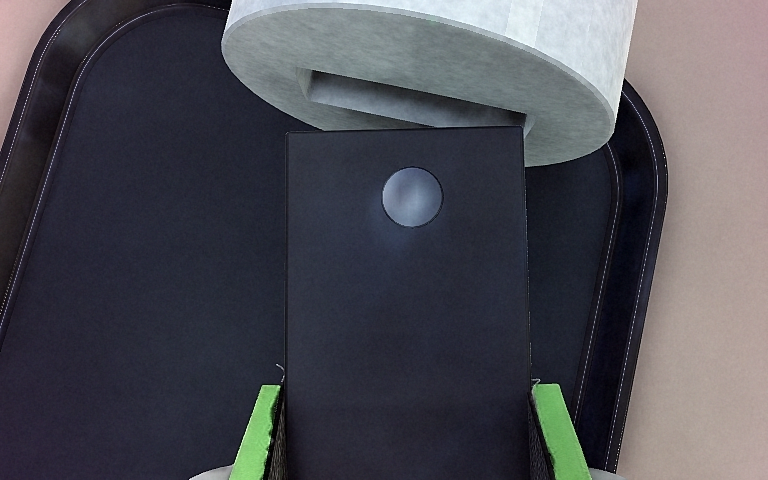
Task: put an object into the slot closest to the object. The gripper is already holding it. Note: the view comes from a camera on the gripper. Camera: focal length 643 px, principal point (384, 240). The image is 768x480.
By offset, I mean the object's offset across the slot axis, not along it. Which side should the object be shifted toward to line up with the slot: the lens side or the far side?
the far side
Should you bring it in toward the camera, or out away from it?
Out away from it
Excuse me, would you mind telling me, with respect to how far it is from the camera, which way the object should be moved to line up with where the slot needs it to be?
Farther from the camera
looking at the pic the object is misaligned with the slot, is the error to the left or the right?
to the left
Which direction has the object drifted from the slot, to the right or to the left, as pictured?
It has drifted to the left.
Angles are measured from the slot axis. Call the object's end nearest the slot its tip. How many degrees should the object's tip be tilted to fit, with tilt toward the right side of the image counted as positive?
13°
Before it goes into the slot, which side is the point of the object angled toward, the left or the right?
It's angled toward the left.
